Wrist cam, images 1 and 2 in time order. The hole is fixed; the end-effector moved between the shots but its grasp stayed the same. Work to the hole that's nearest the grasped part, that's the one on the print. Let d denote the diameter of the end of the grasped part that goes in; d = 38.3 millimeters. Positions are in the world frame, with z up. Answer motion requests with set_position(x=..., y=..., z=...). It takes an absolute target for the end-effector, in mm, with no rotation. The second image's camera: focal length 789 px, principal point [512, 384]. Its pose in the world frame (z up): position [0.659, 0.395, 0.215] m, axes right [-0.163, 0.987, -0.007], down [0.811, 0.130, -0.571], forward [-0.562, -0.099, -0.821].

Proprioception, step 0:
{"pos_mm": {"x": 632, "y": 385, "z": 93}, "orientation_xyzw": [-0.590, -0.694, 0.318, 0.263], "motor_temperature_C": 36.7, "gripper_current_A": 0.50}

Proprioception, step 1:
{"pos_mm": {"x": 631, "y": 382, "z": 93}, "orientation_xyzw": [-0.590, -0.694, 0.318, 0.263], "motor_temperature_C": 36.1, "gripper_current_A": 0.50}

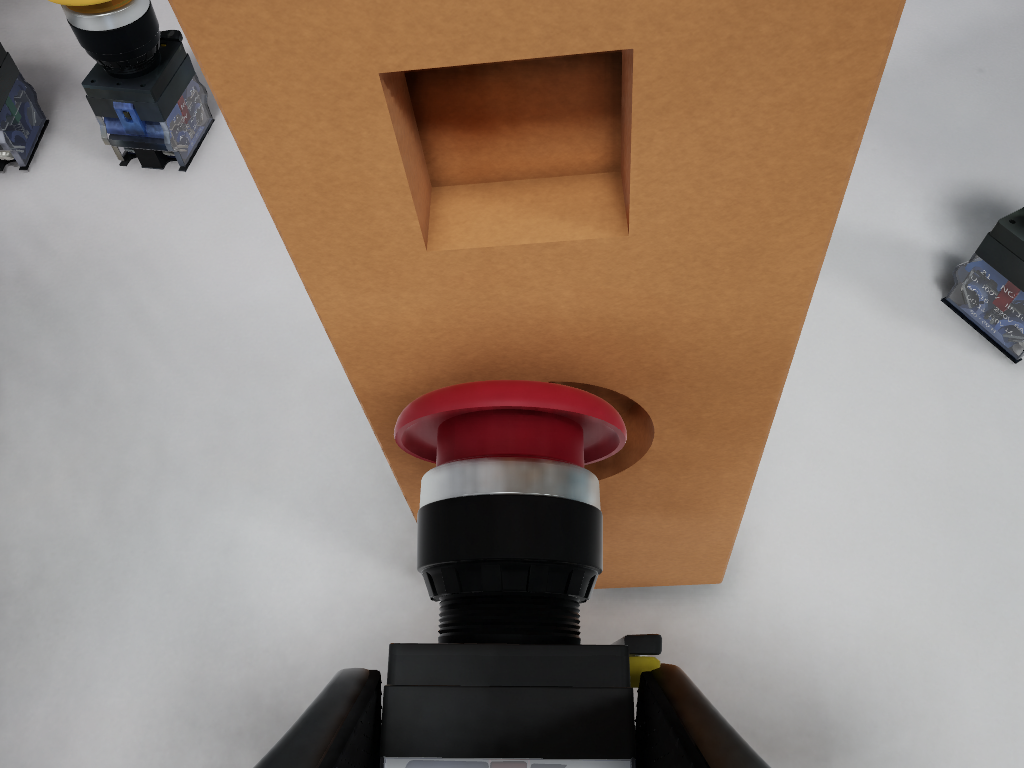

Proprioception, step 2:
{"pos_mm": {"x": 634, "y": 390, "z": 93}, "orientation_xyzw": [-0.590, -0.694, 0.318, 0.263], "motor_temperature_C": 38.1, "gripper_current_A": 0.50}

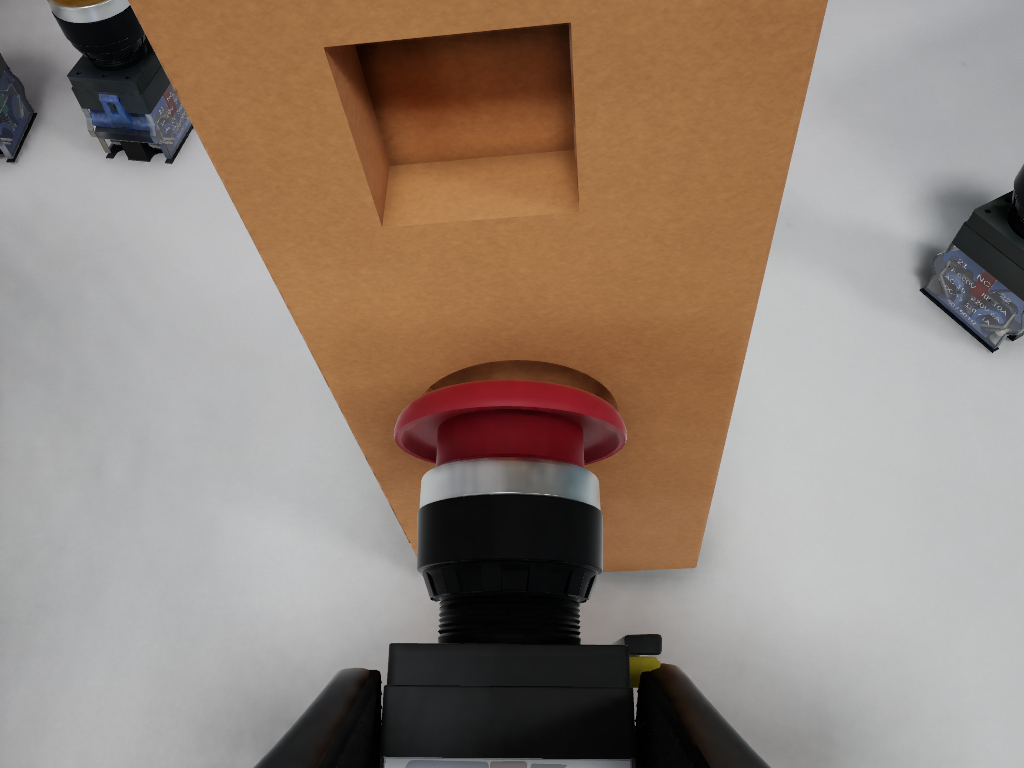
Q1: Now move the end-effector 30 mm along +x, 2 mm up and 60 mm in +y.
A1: set_position(x=664, y=450, z=95)
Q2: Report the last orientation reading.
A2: [-0.590, -0.694, 0.318, 0.263]
